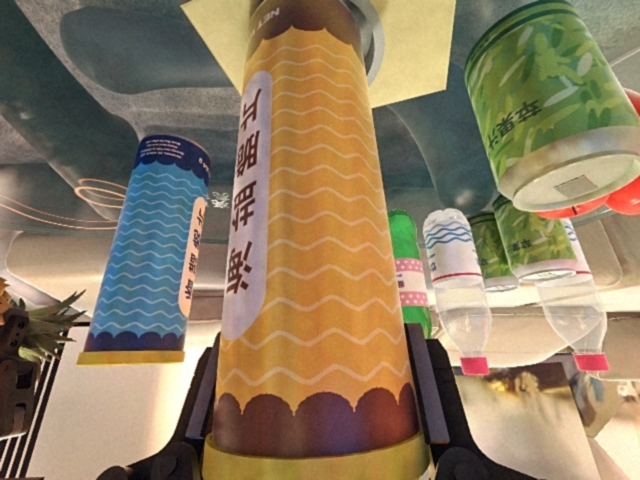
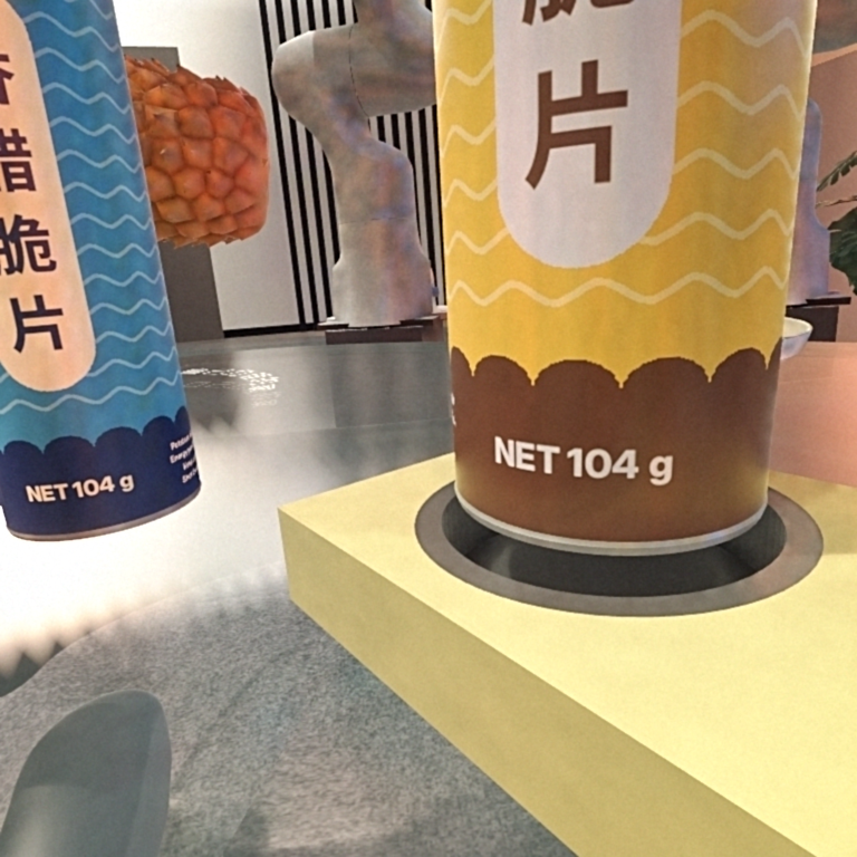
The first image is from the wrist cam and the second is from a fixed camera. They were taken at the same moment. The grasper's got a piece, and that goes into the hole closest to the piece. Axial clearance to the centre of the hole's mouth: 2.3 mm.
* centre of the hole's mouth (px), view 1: (317, 58)
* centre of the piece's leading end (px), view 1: (304, 52)
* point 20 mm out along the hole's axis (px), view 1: (317, 81)
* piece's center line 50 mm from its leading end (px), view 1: (306, 115)
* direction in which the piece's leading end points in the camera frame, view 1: [-0.04, -0.92, 0.39]
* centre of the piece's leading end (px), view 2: (601, 487)
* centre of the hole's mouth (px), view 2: (601, 511)
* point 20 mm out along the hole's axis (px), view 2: (601, 424)
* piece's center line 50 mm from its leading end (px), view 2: (605, 265)
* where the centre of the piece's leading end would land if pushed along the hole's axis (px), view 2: (601, 496)
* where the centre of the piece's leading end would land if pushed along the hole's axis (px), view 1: (304, 50)

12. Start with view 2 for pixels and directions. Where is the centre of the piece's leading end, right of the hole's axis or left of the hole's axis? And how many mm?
left, 0.1 mm

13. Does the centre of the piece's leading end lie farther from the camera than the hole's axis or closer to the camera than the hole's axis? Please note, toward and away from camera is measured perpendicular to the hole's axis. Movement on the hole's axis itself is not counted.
farther

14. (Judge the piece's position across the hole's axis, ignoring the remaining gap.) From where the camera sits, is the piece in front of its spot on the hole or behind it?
behind

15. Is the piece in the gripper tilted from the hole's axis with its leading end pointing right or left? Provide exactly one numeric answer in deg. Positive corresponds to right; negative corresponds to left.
-1

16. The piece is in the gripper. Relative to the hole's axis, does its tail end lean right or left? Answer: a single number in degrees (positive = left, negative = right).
-1
